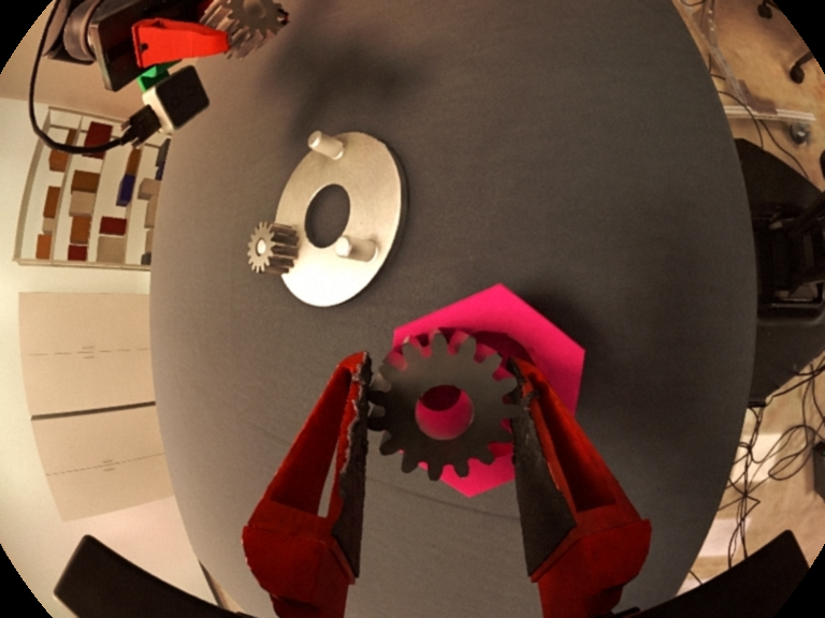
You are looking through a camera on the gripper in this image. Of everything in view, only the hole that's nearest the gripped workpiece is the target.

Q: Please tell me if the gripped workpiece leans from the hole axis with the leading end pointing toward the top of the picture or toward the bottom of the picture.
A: up

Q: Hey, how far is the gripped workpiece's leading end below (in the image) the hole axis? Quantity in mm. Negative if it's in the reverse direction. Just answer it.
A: -3

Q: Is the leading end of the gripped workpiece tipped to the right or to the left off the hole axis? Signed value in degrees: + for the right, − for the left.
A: -3

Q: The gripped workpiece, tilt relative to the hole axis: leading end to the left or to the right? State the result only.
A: left

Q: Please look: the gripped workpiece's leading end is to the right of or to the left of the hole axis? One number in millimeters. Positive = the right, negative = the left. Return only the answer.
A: -17
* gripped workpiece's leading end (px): [439, 389]
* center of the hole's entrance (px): [487, 397]
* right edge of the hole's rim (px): [551, 395]
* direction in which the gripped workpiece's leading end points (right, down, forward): [0.02, 0.01, 1.00]
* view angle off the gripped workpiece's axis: 14°
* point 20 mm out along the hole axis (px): [496, 413]
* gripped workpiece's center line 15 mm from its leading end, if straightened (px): [438, 400]
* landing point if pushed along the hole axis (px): [439, 388]
